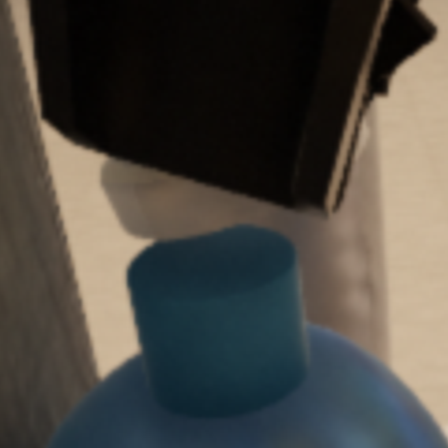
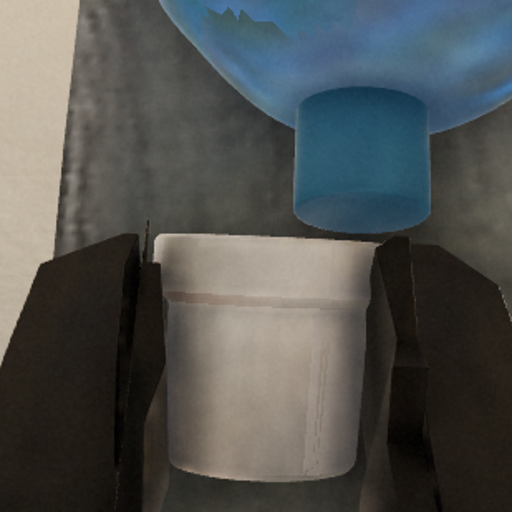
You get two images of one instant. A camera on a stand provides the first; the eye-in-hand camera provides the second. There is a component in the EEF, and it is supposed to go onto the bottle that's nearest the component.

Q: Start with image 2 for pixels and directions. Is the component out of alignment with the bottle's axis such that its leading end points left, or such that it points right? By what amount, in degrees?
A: Right, 1 degree
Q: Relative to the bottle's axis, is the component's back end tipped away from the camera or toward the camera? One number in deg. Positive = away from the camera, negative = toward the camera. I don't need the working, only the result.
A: +15
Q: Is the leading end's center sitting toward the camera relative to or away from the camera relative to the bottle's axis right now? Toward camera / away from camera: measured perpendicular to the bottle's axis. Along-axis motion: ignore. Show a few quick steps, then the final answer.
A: Image 2: leading end at (272, 239), bottle at (361, 214)
Image 1: leading end at (247, 178), bottle at (212, 258)
Let g be the gap along the axis, d the offset away from image 2's camera, and s the offset to the right in image 2
s ≈ -9.8 mm
In image 2 it looks 2.8 mm out along the axis: 0.95 g + 0.31 d + 0.01 s = 2.8
In image 1 it looks 4.5 mm across the axis (right is positive): -0.96 d - 0.27 s = 4.5
Solving: g = 3.7 mm, d = -1.9 mm
Answer: Toward
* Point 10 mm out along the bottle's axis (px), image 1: (195, 155)
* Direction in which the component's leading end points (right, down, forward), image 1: [0.30, 0.86, 0.42]
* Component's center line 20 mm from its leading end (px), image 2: (262, 430)
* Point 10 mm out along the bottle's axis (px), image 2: (361, 303)
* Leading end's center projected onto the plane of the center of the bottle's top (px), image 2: (274, 206)
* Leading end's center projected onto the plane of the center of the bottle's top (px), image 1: (252, 212)
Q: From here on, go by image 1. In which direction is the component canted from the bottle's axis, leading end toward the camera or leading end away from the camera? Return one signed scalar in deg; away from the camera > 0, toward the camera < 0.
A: -5
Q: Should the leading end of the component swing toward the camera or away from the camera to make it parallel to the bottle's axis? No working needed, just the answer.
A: Away
